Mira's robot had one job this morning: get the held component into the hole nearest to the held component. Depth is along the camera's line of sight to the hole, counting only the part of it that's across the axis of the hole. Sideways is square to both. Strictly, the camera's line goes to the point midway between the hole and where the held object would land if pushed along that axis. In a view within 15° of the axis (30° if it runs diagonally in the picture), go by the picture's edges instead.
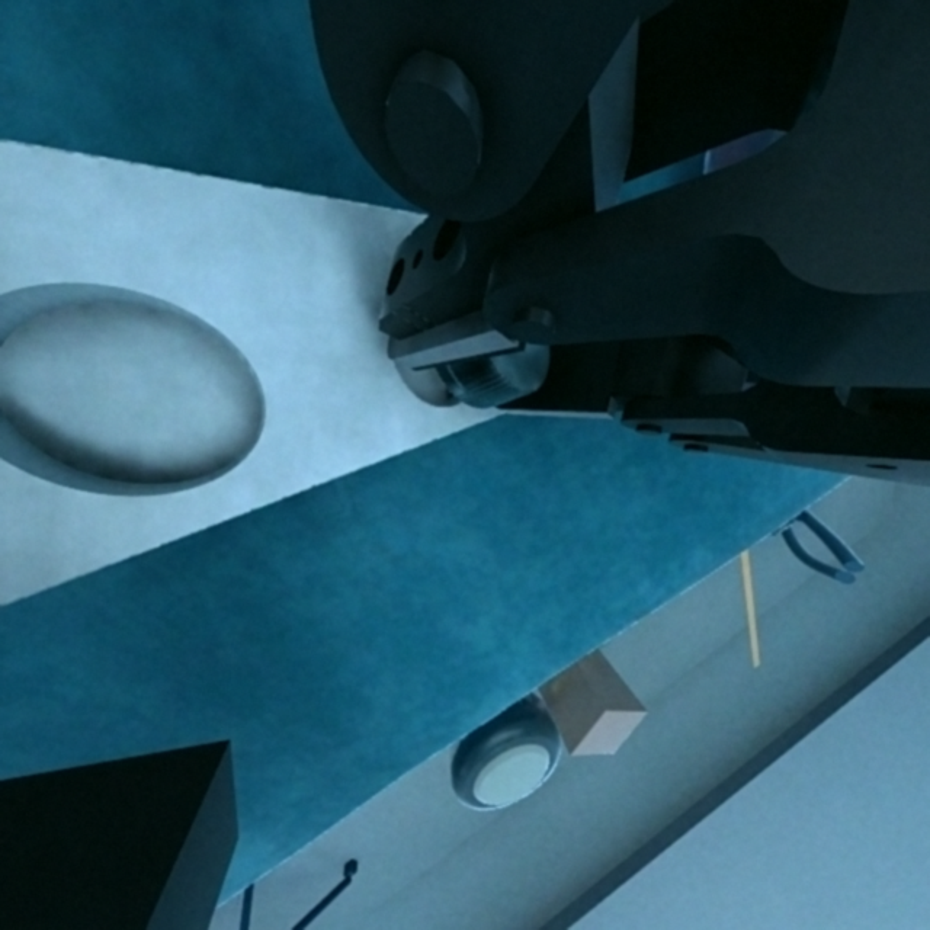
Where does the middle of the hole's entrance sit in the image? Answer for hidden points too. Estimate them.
[443, 349]

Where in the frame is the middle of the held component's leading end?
[472, 353]

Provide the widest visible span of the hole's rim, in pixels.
124 px

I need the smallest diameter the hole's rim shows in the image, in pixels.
92 px

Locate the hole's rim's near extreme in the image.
[393, 361]

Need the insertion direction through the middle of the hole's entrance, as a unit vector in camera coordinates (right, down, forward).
[-0.64, -0.16, 0.76]

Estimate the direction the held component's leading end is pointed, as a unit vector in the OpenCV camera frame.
[-0.69, 0.09, 0.72]

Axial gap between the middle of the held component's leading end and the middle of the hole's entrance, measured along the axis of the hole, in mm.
6.3 mm

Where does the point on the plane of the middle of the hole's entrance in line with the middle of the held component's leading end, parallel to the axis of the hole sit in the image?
[458, 356]

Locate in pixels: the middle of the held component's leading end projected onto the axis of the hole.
[456, 345]

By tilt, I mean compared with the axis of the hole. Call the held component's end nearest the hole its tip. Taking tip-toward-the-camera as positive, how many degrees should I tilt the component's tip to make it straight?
-9 degrees

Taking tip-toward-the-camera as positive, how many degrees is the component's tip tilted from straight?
9 degrees

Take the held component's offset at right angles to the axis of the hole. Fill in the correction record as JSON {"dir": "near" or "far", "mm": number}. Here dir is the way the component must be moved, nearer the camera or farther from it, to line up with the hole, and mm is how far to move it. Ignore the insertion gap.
{"dir": "near", "mm": 4.8}

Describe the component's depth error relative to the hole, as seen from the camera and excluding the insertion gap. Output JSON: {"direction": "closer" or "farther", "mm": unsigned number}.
{"direction": "farther", "mm": 4.8}

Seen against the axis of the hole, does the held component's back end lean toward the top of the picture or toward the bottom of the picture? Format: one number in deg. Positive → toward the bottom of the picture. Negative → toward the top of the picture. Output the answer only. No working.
-11

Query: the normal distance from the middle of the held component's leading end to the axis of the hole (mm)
5.6 mm
